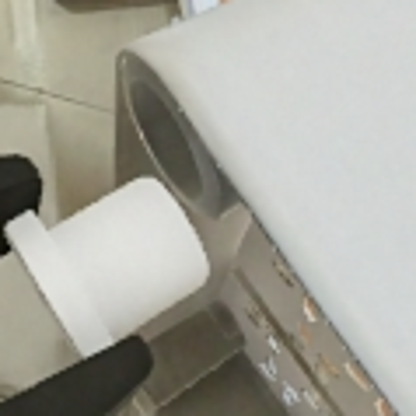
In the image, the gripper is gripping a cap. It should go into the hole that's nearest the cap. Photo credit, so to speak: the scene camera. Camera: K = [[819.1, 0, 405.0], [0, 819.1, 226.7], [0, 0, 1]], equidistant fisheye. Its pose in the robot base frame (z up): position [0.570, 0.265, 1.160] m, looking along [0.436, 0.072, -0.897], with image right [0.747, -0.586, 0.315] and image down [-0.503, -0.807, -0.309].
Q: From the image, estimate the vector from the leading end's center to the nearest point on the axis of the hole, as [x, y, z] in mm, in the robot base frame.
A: [0.0, 7.0, 5.5]
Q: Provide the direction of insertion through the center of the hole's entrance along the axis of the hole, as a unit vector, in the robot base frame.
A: [1.00, 0.00, 0.00]
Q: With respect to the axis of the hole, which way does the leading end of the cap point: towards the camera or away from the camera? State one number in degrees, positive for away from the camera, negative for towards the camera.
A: -1
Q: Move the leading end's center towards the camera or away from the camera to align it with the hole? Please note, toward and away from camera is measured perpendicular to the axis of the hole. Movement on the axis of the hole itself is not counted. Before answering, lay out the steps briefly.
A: Leading end at (177, 227), hole at (165, 140)
Gap along the axis ≈ 2.6 mm
Pushed straight in, it lands at (198, 214)
Its miss has a component of 7.9 px away from the camera
Scale that way ≈ 2.4 px/mm
Offset = 7.9 / 2.4 = 3.3 mm
Answer: Towards
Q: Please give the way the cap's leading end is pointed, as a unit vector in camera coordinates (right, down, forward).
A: [0.75, -0.50, 0.42]
